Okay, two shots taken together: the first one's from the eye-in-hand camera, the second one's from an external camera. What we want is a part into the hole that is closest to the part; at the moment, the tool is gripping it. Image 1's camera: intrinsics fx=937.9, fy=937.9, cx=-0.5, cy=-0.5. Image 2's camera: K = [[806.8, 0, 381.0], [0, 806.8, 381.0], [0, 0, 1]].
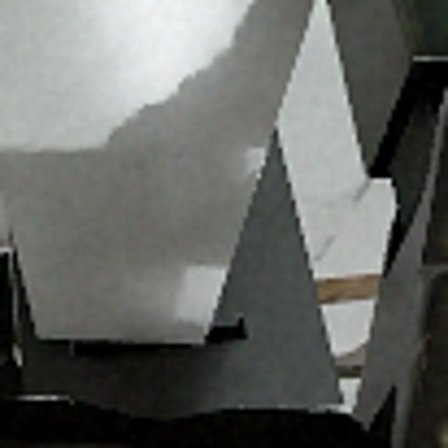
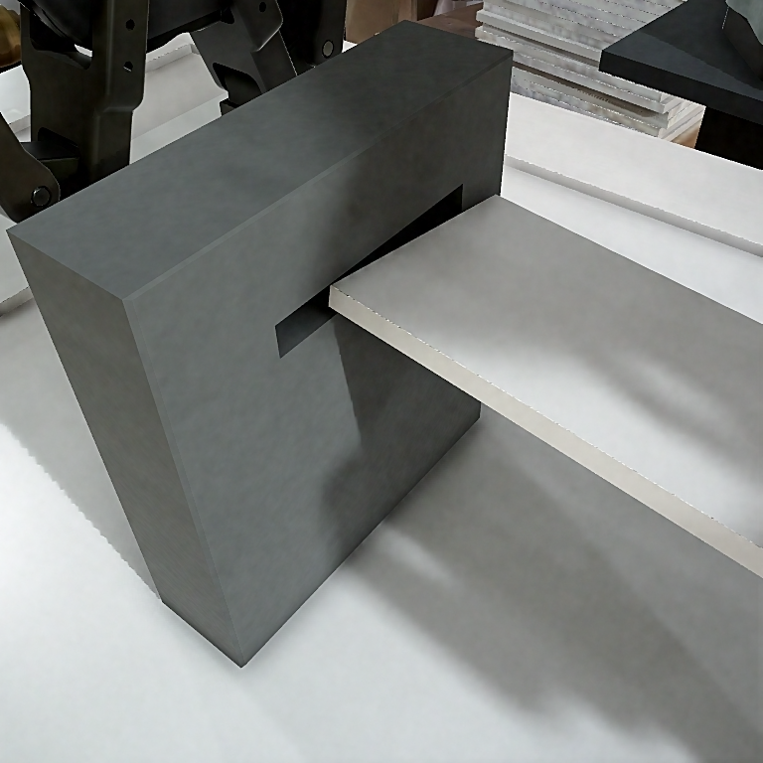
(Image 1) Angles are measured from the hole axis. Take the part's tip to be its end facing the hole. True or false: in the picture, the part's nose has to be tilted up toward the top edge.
True

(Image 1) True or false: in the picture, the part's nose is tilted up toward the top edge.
False

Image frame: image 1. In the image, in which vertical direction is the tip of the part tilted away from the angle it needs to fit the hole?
Down

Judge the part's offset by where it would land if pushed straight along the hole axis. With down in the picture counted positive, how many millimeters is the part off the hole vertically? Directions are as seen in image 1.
-0.9 mm

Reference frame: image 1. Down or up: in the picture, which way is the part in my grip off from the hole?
up

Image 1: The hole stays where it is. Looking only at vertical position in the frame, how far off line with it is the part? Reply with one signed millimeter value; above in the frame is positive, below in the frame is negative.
+0.9 mm

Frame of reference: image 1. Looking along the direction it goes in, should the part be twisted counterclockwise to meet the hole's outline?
Yes.

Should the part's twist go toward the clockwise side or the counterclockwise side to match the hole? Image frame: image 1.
counterclockwise

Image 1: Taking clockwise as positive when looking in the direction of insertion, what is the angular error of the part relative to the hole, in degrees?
7.7°

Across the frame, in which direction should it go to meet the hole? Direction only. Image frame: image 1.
right

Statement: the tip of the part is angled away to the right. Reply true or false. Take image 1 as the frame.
false

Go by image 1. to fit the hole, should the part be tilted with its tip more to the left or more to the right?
right
